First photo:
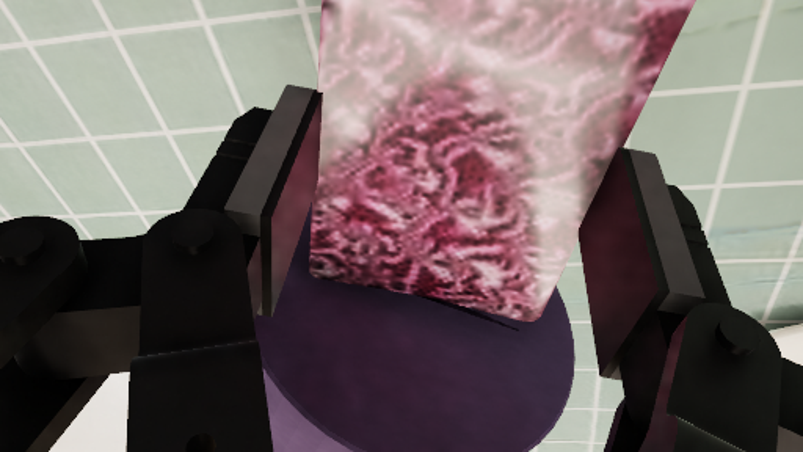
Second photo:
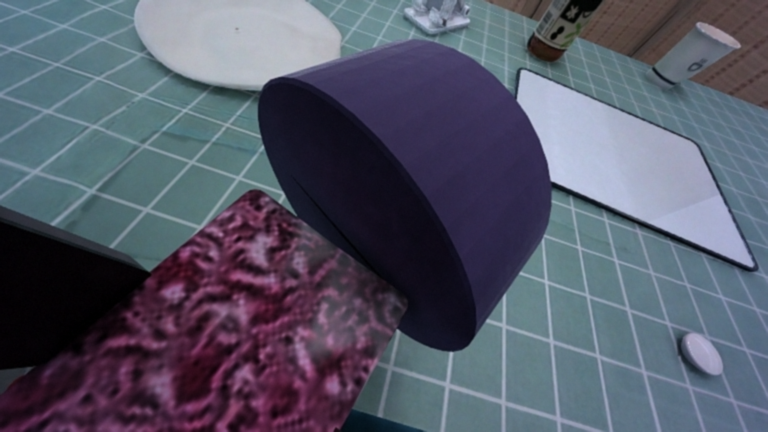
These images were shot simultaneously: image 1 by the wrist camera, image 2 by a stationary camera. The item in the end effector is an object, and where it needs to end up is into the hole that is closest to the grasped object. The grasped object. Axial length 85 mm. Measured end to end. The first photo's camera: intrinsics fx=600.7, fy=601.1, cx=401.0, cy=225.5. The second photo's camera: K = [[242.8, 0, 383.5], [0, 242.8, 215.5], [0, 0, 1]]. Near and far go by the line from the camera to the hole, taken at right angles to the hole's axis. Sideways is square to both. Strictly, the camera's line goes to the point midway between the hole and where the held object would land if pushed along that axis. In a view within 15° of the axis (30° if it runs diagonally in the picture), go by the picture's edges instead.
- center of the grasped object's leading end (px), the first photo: [423, 298]
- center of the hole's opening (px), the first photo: [419, 292]
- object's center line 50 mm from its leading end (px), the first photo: [468, 128]
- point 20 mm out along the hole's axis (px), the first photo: [452, 244]
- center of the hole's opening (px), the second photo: [343, 236]
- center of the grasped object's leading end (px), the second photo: [330, 241]
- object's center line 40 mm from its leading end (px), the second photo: [207, 384]
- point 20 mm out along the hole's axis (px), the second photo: [288, 277]
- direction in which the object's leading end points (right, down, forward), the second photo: [0.54, -0.70, 0.47]
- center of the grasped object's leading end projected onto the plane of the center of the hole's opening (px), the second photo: [346, 229]
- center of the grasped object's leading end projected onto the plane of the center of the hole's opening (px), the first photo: [414, 311]
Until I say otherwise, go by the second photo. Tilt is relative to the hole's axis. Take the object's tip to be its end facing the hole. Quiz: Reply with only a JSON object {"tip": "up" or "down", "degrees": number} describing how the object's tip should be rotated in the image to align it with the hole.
{"tip": "down", "degrees": 13}
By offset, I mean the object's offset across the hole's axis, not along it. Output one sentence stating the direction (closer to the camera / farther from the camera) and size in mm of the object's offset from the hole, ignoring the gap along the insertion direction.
The object is 6 mm closer to the camera.
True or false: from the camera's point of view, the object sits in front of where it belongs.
True
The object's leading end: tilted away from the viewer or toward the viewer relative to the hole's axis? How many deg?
away, 2 degrees
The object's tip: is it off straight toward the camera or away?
Away, by 2°.
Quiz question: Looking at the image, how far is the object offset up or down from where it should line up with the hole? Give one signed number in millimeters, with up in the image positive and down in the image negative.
+1 mm
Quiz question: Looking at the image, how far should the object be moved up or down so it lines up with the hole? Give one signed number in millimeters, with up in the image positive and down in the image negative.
-1 mm
